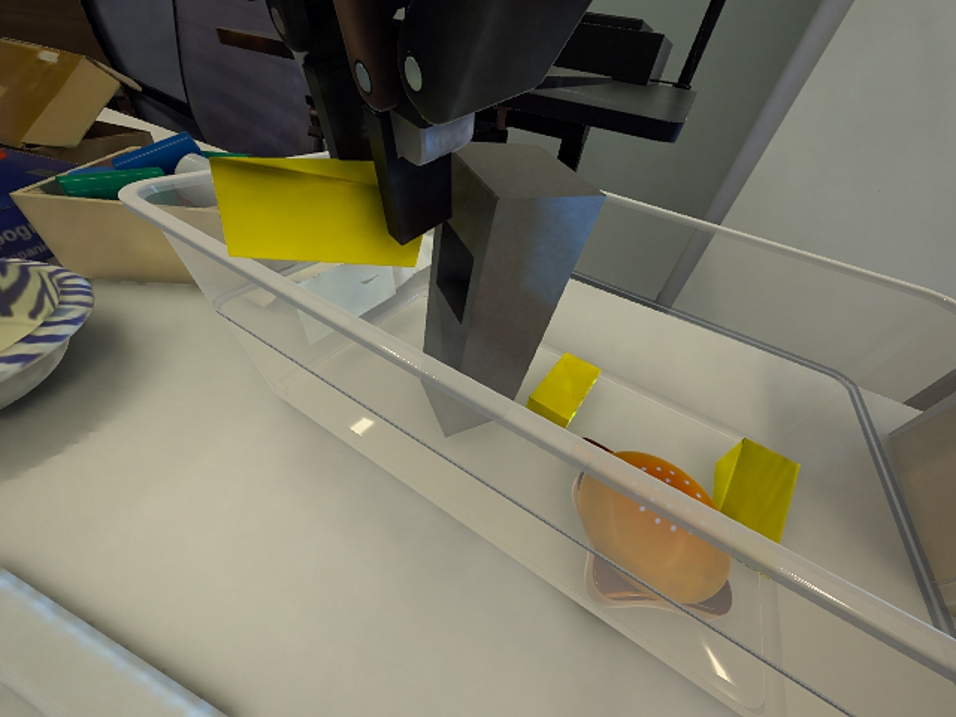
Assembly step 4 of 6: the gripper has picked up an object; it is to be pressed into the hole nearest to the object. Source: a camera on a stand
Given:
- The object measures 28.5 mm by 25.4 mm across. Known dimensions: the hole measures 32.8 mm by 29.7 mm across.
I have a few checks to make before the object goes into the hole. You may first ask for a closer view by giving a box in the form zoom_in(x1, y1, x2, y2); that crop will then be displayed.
zoom_in(220, 0, 680, 460)
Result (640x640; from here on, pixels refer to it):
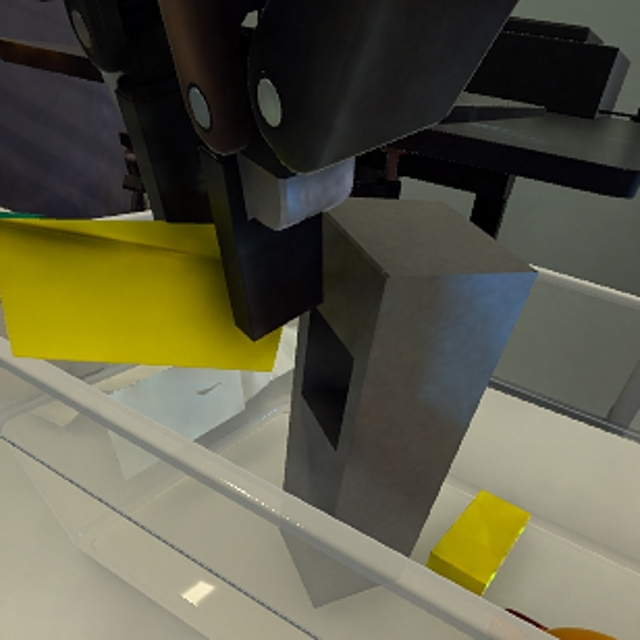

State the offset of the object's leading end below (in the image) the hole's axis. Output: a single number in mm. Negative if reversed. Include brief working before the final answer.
Leading end at (271, 299), hole at (324, 378)
Gap along the axis ≈ 13.3 mm
Pushed straight in, it lands at (317, 297)
Its miss has a component of 81.7 px up in the image
Scale that way ≈ 3.69 px/mm
Offset = 81.7 / 3.69 = 22.1 mm
Final answer: -22.1

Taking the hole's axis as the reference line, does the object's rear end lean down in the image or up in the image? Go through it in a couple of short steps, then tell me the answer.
Leading end at (271, 299)
50 mm back along its center line: (48, 270)
If it were straight, that would be at (56, 309)
The difference has a component of 40.0 px up in the image
At about 5.1 px/mm, that's 40.0 / 5.1 = 7.8 mm
Its rear end leans asin(7.8 / 50) = 9° that way, so its leading end points down in the image
Final answer: Up

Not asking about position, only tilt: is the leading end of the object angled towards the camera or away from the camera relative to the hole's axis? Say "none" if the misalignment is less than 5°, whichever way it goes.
none
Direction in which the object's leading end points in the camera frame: [0.88, -0.07, 0.48]
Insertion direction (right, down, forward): [0.89, -0.21, 0.41]
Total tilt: 9°
